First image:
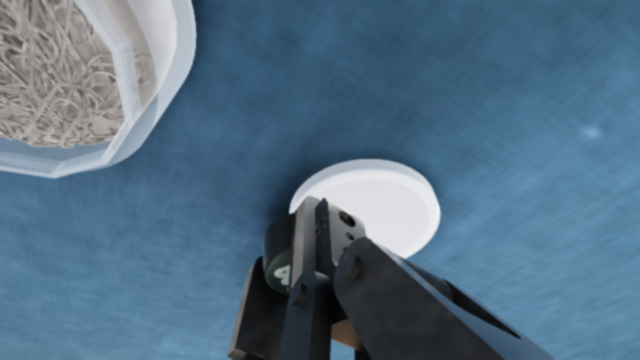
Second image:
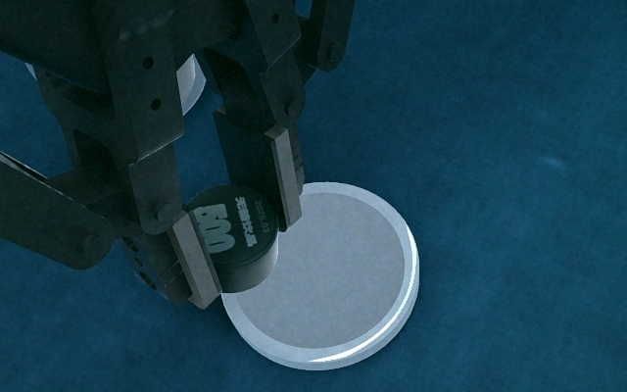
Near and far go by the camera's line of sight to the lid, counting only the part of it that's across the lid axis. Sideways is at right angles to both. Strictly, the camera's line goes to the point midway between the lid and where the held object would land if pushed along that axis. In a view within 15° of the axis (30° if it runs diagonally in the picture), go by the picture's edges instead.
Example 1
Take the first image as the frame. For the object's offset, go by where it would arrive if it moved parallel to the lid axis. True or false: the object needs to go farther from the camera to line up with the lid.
True
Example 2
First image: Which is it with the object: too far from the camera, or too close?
Too close to the camera, 2.5 mm.
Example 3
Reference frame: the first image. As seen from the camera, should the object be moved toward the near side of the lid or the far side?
far
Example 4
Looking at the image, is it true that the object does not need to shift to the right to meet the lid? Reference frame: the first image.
No
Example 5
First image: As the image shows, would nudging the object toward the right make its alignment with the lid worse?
No
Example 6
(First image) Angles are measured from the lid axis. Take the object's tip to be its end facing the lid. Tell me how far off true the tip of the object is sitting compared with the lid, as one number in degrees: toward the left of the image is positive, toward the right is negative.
10.6°
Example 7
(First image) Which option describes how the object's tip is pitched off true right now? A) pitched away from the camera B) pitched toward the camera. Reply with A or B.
A
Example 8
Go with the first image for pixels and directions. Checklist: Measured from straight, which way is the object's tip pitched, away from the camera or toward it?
The tip is pitched 3.5° away from the camera.
